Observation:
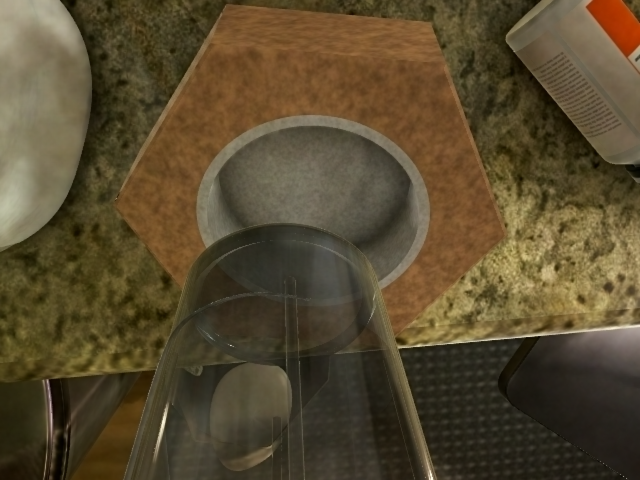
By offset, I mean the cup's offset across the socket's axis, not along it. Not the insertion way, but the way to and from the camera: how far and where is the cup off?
20.8 mm too far from the camera
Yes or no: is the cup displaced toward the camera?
No
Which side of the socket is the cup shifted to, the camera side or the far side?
The far side, 20.8 mm.
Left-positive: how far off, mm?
9.8 mm
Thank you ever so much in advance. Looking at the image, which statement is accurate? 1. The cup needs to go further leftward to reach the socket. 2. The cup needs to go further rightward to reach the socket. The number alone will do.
2
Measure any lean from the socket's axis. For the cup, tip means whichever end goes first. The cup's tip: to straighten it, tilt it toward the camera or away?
Away, by 3.2°.
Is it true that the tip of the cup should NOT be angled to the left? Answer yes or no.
yes
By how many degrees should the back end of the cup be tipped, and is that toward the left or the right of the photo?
4.1°, toward the left.
